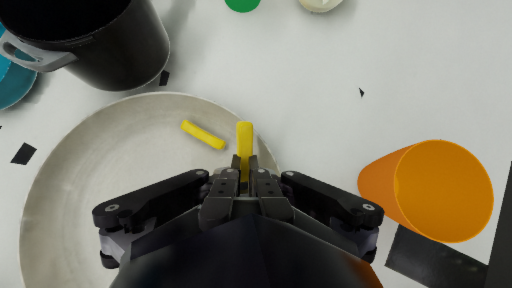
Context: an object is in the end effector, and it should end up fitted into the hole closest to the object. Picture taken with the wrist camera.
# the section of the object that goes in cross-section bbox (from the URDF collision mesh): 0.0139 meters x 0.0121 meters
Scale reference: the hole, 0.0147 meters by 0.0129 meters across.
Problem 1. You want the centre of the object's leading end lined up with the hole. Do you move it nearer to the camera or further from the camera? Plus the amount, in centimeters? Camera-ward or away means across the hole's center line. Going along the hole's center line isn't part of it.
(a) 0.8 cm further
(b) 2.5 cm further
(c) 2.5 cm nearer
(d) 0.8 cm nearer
d
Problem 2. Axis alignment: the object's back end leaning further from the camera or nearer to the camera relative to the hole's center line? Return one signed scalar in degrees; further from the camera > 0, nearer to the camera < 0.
0
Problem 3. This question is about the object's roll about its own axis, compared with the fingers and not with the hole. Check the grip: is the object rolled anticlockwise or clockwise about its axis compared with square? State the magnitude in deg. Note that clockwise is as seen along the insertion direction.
Unclear from this view: probably between 4 degrees anticlockwise and 34 degrees anticlockwise. I'd look again from closer, or from another side.
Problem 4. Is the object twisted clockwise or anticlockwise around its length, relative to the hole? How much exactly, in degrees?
Unclear from this view: probably between 15 degrees anticlockwise and 45 degrees anticlockwise. I'd look again from closer, or from another side.
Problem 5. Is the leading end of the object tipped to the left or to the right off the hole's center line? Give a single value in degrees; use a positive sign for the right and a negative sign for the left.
-6
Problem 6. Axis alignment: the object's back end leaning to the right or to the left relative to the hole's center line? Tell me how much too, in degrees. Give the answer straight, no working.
right, 6 degrees
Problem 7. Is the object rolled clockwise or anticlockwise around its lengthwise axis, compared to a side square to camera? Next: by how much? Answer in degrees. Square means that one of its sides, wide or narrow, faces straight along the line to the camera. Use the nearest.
Hard to tell from this view: somewhere between 10 degrees anticlockwise and 40 degrees anticlockwise. A closer look or another angle would help.
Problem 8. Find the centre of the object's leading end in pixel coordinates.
(243, 180)
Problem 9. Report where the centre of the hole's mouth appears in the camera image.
(239, 186)
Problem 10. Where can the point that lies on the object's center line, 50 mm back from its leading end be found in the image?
(244, 126)
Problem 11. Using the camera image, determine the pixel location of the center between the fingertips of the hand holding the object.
(244, 165)
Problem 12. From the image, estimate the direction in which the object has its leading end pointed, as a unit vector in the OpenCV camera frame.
[-0.05, 0.96, 0.28]
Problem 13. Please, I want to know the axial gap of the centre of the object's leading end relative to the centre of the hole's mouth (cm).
0.2 cm
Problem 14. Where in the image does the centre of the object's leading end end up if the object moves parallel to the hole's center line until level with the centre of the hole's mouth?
(243, 181)
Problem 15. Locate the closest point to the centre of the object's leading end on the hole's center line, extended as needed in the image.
(239, 184)
